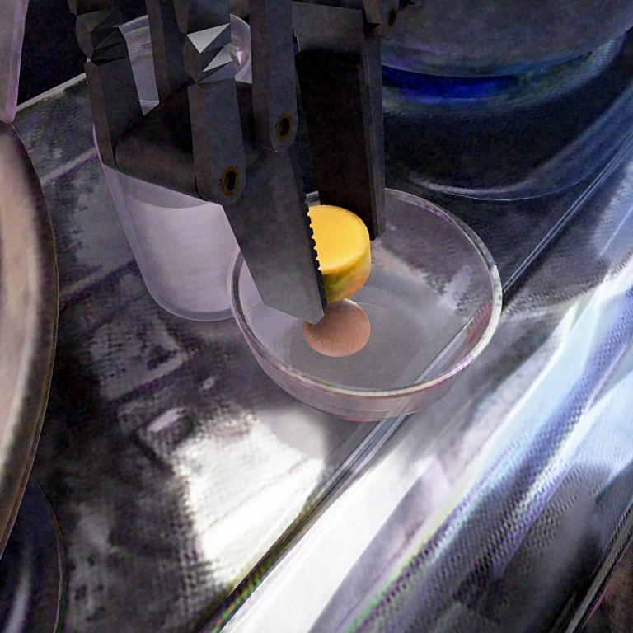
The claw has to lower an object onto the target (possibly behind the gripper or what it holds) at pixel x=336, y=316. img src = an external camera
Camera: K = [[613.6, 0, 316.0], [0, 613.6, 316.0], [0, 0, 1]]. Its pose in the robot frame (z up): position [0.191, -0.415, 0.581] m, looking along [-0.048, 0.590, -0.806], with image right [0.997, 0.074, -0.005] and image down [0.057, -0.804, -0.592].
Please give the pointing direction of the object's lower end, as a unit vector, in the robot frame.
[0.07, -0.04, -1.00]
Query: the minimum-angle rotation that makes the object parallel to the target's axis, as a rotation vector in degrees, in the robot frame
[2, 4, 0]
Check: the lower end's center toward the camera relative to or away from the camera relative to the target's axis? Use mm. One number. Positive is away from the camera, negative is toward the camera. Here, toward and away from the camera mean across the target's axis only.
+3
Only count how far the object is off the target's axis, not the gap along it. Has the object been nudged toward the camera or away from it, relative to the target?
Away from it
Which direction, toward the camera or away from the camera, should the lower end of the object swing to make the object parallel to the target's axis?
away
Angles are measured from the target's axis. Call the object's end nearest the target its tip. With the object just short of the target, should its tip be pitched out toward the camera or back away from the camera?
Back away from the camera
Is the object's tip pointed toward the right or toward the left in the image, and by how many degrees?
Toward the right, 4°
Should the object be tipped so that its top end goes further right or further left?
right
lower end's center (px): (324, 267)
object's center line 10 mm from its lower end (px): (322, 246)
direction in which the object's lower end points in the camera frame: [0.07, 0.62, 0.78]
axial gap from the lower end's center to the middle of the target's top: 23 mm
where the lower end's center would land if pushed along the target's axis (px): (323, 308)
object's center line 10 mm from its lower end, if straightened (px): (324, 247)
